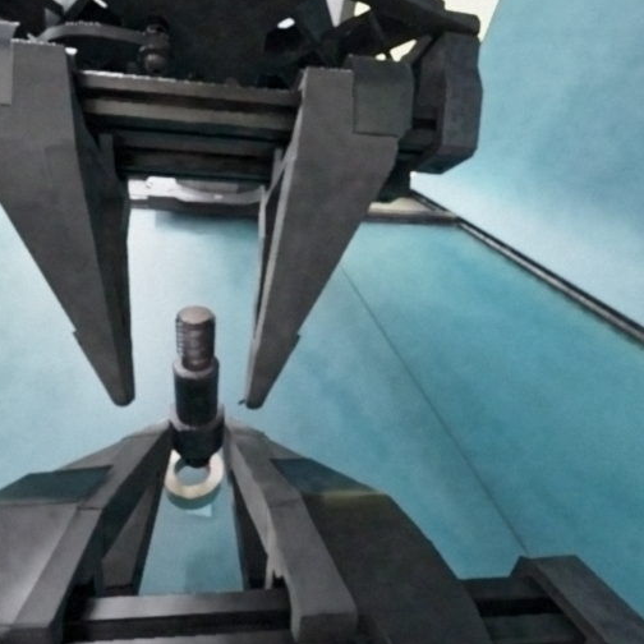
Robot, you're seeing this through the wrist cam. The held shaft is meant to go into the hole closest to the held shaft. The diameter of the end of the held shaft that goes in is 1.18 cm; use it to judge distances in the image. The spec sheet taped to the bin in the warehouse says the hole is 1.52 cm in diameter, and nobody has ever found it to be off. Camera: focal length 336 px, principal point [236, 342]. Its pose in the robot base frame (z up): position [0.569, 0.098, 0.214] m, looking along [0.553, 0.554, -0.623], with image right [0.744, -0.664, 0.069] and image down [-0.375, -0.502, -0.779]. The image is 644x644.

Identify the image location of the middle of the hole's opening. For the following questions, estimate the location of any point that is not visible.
[192, 468]
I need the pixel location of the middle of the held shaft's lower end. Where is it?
[197, 457]
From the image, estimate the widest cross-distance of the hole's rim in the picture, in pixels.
38
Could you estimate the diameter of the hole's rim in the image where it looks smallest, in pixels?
34
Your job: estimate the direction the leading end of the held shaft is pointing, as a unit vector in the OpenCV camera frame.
[-0.06, 0.82, 0.57]
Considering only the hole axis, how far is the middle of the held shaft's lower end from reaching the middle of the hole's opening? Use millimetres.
7.5 mm
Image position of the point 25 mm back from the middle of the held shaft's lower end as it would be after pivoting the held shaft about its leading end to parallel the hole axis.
[196, 417]
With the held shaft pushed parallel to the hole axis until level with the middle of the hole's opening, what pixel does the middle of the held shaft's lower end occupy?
[197, 467]
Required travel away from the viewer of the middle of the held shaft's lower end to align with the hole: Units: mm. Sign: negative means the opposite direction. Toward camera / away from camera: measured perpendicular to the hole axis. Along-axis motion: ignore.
-0.1
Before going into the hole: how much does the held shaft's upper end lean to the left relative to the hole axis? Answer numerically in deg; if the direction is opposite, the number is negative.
0
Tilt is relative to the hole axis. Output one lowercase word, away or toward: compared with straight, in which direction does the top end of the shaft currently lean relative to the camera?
away
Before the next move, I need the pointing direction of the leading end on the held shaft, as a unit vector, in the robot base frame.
[-0.04, -0.06, -1.00]
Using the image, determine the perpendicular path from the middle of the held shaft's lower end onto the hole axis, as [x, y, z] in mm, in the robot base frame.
[-1.6, 1.0, 0.0]
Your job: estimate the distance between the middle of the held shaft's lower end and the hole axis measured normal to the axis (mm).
1.8
